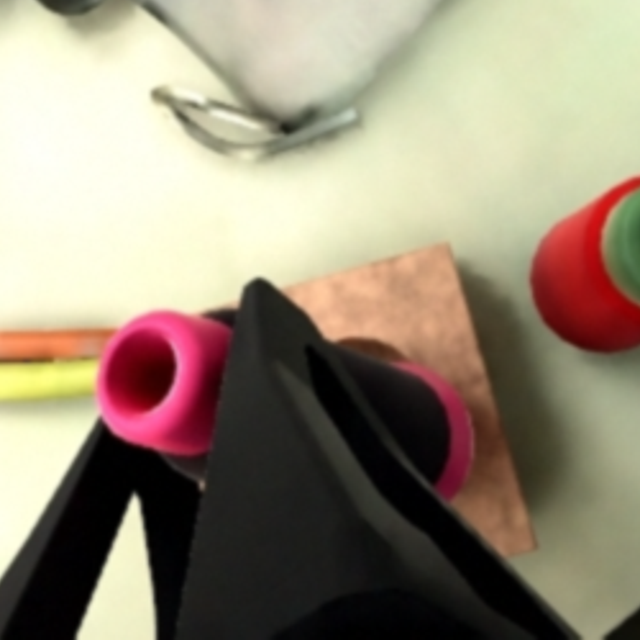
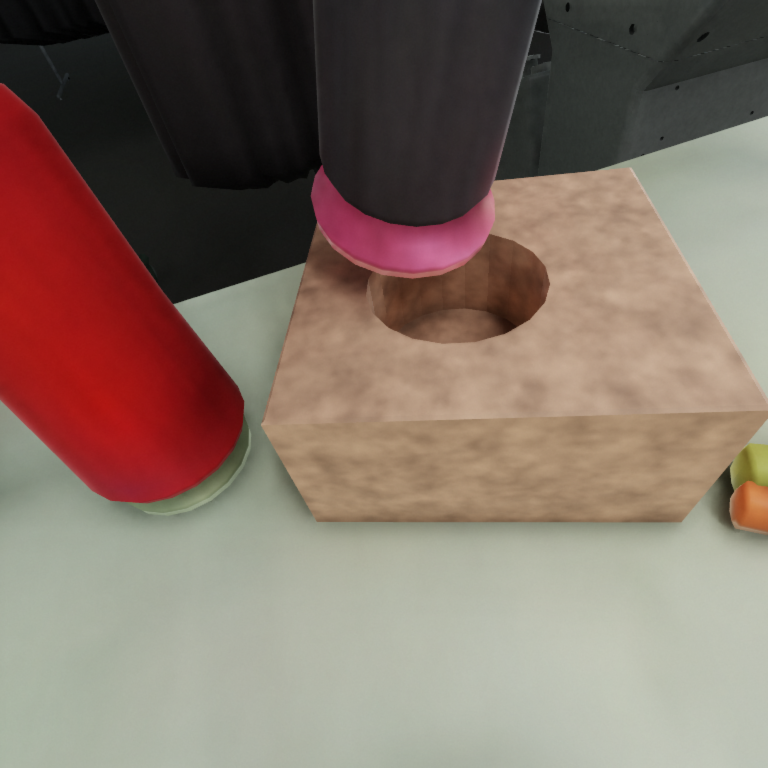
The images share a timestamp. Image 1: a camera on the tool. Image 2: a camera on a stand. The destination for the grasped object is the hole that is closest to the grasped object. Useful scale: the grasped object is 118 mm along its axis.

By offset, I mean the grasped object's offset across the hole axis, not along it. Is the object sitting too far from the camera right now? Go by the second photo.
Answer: Yes

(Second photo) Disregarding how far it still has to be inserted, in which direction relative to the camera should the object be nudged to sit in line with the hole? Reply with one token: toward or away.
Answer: toward

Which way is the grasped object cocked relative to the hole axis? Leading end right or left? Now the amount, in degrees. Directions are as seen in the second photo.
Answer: left, 13 degrees

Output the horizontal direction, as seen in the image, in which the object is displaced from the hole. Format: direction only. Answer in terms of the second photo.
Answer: left

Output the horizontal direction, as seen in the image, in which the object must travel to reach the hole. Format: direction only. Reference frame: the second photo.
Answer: right

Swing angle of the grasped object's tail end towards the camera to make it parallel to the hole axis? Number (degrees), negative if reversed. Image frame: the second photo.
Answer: -14

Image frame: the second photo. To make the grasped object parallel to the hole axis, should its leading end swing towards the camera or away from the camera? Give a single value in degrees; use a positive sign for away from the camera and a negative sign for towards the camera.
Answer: -14
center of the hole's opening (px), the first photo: (356, 411)
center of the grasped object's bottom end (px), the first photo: (400, 442)
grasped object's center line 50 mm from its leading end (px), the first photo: (317, 424)
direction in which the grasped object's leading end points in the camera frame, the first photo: [0.39, 0.37, 0.84]
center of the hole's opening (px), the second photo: (455, 281)
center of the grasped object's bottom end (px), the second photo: (402, 210)
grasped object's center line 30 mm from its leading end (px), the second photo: (424, 75)
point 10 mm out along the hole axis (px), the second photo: (454, 244)
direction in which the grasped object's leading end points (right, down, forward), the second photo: [-0.09, 0.45, 0.89]
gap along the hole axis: 0.0131 m
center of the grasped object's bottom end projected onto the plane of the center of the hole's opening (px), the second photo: (408, 259)
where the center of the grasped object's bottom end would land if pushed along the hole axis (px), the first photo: (404, 437)

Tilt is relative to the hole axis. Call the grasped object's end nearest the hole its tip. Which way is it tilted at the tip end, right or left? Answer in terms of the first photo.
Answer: right
